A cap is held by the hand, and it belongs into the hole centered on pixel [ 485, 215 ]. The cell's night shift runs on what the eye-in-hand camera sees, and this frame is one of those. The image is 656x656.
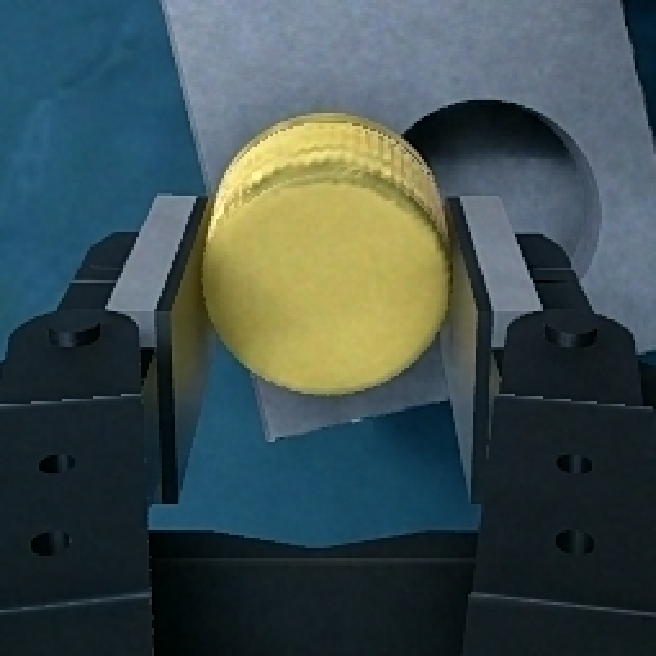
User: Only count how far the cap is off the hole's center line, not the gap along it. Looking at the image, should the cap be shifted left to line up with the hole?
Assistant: No
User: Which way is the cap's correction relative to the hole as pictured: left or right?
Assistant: Right
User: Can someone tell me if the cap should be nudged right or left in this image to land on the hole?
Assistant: It should be nudged right.
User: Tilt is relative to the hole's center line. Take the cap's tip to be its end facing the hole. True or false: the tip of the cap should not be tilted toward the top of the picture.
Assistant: True
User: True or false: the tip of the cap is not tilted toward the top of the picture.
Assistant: False
